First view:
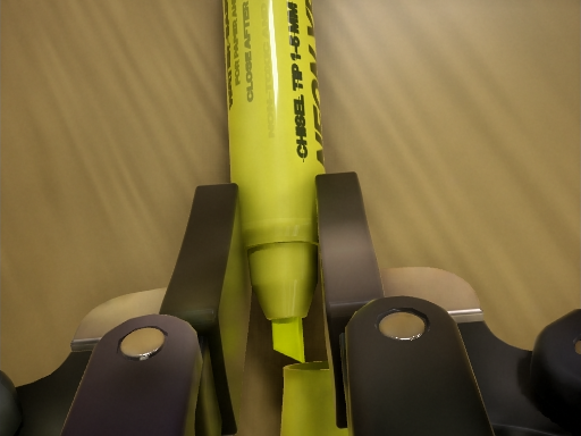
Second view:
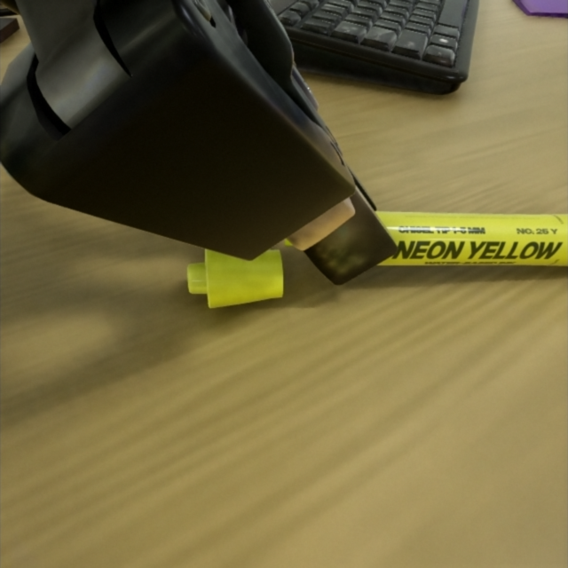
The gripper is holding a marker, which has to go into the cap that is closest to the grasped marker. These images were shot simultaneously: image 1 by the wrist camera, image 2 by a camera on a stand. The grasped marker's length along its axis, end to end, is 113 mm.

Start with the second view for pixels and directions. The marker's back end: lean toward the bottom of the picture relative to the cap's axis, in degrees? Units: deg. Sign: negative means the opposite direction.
3
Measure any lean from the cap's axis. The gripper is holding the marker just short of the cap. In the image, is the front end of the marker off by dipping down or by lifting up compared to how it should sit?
up
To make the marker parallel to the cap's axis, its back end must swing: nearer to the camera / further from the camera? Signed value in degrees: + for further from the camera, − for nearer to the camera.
-3
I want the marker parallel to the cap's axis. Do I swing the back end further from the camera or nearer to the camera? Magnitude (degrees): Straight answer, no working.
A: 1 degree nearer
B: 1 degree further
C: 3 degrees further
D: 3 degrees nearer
D
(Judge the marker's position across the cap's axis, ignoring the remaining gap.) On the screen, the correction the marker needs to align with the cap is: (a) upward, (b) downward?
(b) downward
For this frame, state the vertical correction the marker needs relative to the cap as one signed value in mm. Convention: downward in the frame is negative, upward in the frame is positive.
-10.5 mm
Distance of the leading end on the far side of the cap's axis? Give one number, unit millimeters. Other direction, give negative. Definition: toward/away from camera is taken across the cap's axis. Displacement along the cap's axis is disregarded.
-2.6
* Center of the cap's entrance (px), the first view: [323, 365]
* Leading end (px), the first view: [295, 362]
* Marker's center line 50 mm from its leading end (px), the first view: [277, 85]
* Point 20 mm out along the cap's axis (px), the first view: [316, 256]
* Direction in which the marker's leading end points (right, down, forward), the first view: [0.06, 0.98, -0.20]
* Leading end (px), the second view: [284, 239]
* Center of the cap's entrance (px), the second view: [280, 273]
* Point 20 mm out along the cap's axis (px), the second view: [342, 269]
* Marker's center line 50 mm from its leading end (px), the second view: [436, 240]
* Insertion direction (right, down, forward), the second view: [-0.99, 0.06, -0.12]
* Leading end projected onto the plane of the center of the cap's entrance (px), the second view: [279, 239]
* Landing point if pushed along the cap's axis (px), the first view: [295, 373]
